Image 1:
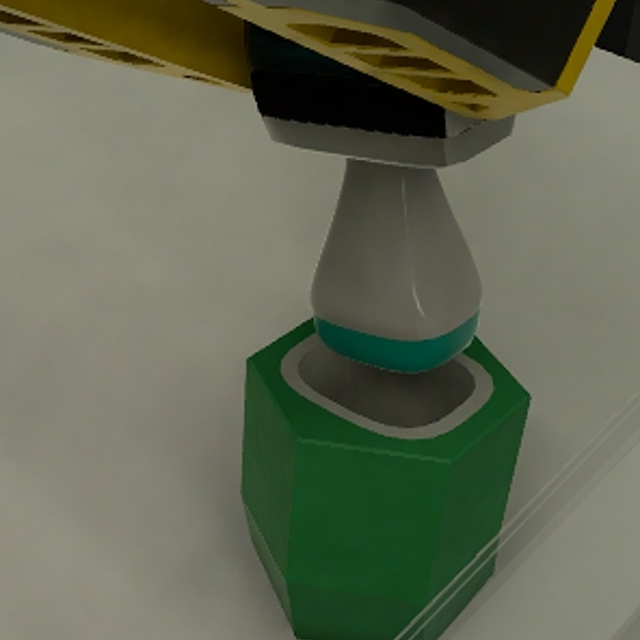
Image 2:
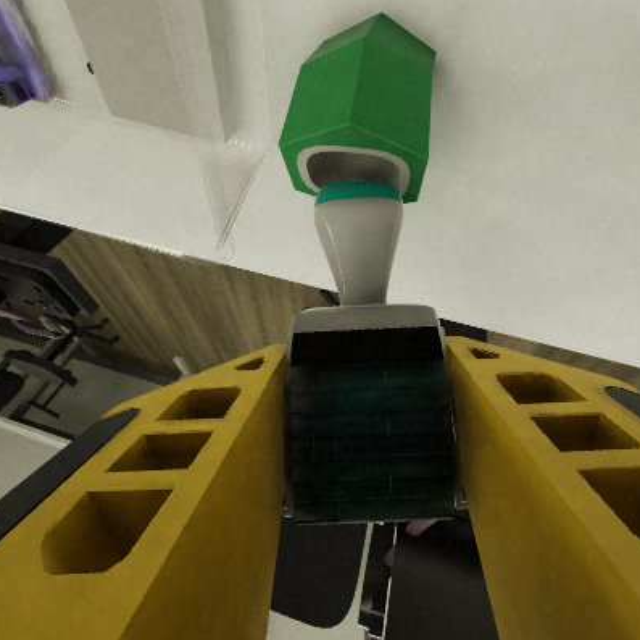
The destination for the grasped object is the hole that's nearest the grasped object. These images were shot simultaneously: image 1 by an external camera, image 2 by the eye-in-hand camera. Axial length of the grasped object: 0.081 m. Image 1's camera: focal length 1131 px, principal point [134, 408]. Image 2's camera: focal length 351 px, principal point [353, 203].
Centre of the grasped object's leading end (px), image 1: [396, 348]
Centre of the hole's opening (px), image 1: [385, 374]
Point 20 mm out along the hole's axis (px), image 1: [398, 275]
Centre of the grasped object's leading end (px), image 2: [357, 191]
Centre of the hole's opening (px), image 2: [353, 176]
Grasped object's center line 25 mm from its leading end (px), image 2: [361, 267]
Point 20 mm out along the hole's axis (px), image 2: [343, 236]
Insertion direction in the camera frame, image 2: [0.13, -0.88, 0.46]
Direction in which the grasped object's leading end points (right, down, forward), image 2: [-0.04, -0.88, 0.48]
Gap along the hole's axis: 2.2 mm
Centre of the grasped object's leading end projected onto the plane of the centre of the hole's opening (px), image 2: [358, 185]
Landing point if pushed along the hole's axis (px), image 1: [395, 359]

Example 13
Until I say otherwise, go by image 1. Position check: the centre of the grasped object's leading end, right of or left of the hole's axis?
Right

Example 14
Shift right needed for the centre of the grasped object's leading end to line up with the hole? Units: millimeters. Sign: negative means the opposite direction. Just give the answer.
-1.3

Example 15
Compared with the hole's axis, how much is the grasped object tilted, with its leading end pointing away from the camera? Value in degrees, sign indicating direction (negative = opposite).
-5

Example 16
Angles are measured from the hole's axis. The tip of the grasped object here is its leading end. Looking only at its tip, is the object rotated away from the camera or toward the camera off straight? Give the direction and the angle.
Toward the camera, 5°

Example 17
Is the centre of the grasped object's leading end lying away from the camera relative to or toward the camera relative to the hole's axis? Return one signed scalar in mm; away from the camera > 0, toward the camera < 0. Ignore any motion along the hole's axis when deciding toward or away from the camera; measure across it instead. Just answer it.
5.2

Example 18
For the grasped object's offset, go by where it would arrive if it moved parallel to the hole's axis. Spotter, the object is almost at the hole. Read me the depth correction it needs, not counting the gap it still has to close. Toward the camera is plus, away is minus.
+5.2 mm

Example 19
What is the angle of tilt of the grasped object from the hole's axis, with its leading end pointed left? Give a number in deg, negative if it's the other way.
-9
